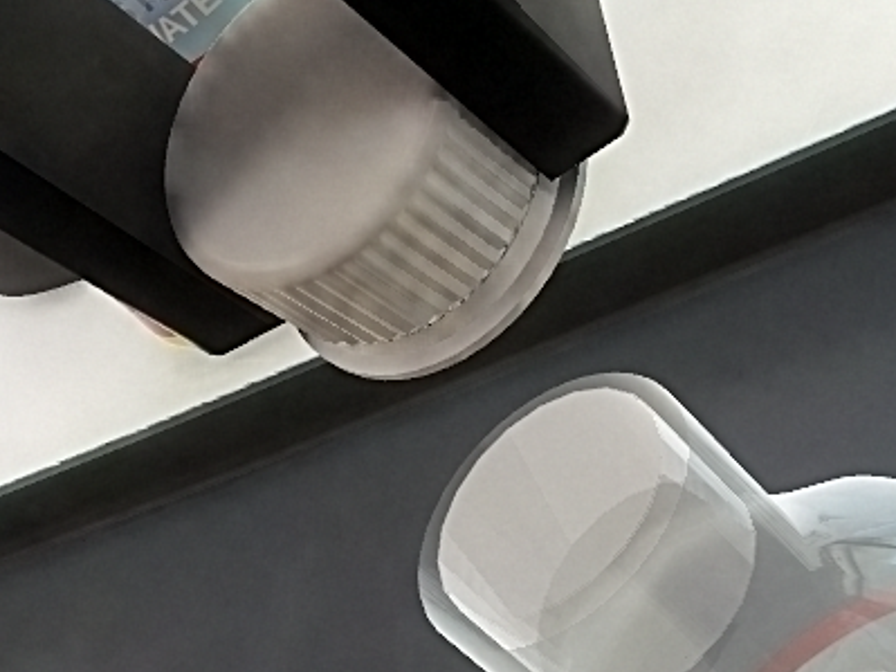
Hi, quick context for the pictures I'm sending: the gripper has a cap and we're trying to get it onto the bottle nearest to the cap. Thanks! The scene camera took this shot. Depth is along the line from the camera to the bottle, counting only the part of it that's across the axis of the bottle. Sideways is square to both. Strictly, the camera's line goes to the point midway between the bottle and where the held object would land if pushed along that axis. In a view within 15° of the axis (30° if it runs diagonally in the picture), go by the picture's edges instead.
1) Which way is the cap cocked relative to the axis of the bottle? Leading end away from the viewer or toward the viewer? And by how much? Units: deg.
away, 15°
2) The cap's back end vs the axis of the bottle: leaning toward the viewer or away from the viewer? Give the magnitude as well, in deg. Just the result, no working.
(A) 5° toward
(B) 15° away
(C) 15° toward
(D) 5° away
C
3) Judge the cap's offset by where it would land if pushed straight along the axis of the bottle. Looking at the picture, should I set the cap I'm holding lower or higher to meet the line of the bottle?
lower
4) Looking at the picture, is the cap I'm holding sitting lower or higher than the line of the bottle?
higher
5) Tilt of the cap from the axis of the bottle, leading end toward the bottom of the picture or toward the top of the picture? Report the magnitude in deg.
up, 8°
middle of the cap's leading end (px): (435, 209)
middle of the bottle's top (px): (547, 500)
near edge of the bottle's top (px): (608, 565)
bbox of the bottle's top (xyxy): [436, 387, 663, 619]
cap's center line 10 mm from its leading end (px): (352, 151)
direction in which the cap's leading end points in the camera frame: [0.58, 0.34, 0.74]
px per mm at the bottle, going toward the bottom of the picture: 12.6
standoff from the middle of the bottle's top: 24.7 mm
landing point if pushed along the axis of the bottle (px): (621, 402)
